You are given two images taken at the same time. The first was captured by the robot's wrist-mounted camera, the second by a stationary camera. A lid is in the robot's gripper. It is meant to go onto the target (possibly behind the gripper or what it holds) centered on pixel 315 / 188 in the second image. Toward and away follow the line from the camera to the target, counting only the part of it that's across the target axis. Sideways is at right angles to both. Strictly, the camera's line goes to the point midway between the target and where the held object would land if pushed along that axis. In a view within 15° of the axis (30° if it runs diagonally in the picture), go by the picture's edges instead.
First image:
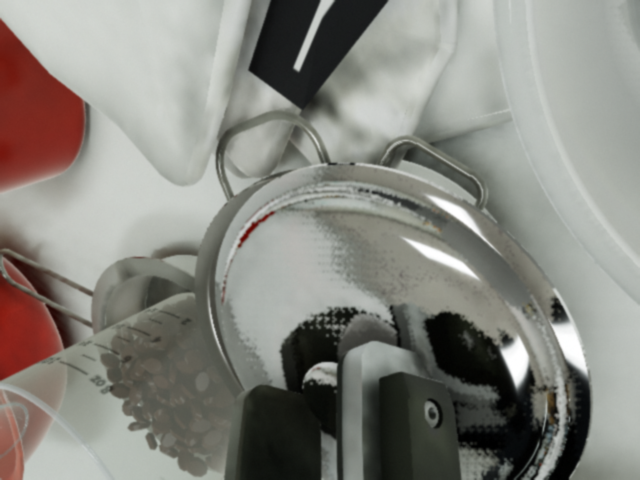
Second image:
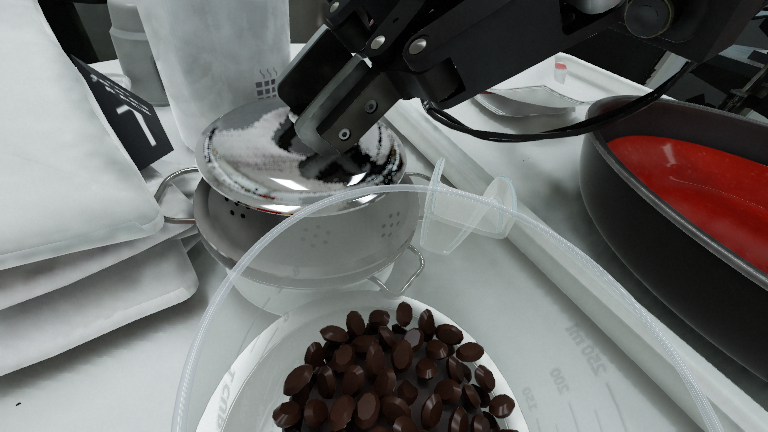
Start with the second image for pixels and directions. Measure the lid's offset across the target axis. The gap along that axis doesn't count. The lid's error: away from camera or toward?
Away from the camera.
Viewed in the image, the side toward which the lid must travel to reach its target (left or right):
Right
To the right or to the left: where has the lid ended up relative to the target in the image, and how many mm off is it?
To the left, 3 mm
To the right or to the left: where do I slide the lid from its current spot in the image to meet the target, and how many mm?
To the right, 3 mm
